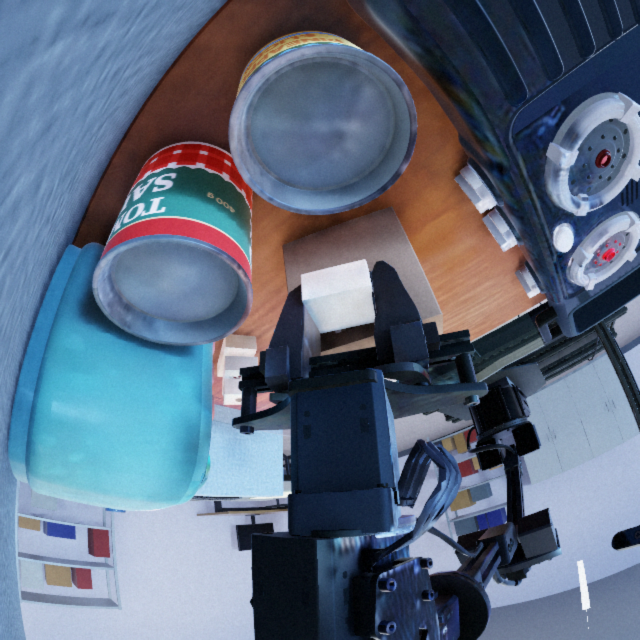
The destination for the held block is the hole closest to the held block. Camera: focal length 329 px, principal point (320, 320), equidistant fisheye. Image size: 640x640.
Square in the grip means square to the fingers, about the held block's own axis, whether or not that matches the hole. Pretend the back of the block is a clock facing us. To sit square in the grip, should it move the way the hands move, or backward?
It should move the way the hands move, 1.9°.
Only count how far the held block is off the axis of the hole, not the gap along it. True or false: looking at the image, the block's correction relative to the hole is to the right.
True
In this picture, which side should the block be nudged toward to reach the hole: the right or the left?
It should be nudged toward the right.
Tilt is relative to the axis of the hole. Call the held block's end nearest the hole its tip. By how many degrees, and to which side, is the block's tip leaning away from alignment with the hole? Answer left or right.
3.2 degrees, left
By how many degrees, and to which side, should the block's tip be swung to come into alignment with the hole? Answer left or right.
3.2 degrees, right
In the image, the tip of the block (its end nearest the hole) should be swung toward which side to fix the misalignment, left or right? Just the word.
right
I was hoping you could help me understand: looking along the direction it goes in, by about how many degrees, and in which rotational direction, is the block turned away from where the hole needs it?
4.7° clockwise
